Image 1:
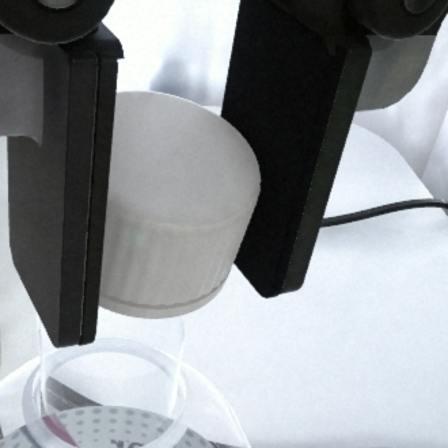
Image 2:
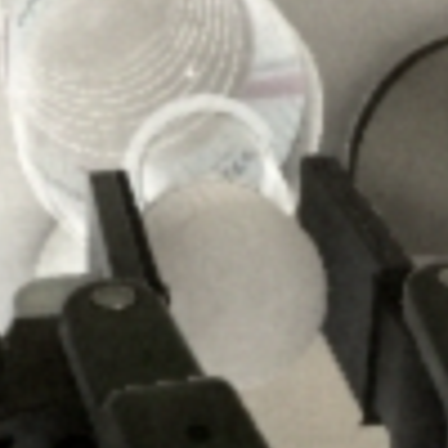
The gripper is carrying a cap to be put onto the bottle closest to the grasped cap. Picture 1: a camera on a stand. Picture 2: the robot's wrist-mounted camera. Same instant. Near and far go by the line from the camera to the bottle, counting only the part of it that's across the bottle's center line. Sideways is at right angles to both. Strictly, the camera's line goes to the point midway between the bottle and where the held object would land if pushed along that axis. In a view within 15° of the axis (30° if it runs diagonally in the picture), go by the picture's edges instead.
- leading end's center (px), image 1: [141, 245]
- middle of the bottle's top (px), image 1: [114, 325]
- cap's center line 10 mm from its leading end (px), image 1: [153, 196]
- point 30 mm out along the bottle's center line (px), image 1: [122, 153]
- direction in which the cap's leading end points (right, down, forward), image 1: [-0.28, 0.59, 0.76]
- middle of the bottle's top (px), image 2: [224, 210]
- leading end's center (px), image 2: [209, 264]
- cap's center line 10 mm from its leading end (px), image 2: [223, 282]
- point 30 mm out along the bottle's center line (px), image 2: [277, 298]
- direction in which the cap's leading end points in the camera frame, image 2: [-0.10, -0.07, 0.99]
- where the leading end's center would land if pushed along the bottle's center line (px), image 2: [192, 231]
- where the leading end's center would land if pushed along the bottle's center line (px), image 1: [137, 304]
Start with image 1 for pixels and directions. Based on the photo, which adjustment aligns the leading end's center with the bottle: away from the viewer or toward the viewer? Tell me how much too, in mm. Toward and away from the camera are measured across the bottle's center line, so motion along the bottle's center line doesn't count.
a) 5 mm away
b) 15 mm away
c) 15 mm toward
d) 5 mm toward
d
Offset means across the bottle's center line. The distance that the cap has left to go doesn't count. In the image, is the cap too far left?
No
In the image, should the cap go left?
Yes
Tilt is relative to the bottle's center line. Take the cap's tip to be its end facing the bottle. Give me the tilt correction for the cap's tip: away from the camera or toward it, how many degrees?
Toward the camera, 10°
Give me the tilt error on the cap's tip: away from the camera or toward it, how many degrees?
Away from the camera, 10°
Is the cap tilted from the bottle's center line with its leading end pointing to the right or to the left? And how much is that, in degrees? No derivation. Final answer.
6 deg left
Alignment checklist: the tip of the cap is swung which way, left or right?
left
